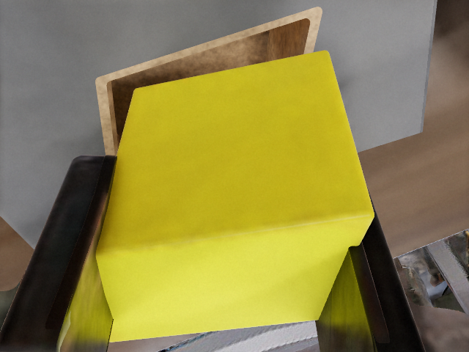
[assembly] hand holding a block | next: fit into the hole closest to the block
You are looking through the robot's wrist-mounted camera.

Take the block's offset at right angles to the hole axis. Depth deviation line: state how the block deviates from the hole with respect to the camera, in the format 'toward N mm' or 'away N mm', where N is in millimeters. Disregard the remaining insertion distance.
toward 2.1 mm
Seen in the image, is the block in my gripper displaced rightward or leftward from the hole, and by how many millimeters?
Rightward, 3.2 mm
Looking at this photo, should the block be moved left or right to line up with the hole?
It should be moved left.
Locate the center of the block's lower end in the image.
(221, 124)
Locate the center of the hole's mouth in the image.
(204, 117)
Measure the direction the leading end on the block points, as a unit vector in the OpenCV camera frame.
[0.00, -0.71, 0.70]
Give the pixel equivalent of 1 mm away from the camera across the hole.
3.5
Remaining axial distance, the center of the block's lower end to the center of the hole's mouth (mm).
6.7 mm
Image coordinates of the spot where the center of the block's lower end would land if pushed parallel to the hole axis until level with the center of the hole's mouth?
(216, 106)
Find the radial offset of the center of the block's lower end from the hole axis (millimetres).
3.8 mm
